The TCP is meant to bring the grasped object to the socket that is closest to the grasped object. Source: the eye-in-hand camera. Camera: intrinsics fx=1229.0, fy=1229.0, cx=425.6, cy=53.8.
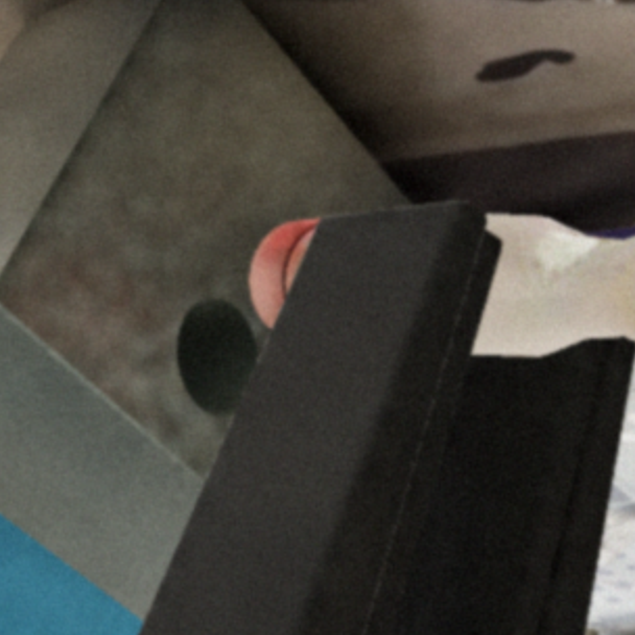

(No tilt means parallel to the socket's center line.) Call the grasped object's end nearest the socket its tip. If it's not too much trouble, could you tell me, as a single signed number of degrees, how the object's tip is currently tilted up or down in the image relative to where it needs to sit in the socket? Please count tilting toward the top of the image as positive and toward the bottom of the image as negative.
+9°

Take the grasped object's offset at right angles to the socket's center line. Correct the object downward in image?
Yes

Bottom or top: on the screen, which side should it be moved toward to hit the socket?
bottom

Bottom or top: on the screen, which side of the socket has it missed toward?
top

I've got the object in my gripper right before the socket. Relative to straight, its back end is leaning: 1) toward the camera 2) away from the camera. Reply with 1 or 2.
1

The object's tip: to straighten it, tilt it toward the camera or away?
Toward, by 20°.

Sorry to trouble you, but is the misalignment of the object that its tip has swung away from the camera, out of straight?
Yes

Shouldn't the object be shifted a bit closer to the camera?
No

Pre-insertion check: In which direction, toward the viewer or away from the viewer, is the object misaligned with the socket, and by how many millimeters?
Toward the viewer, 10.4 mm

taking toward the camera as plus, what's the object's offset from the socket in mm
+10.4 mm
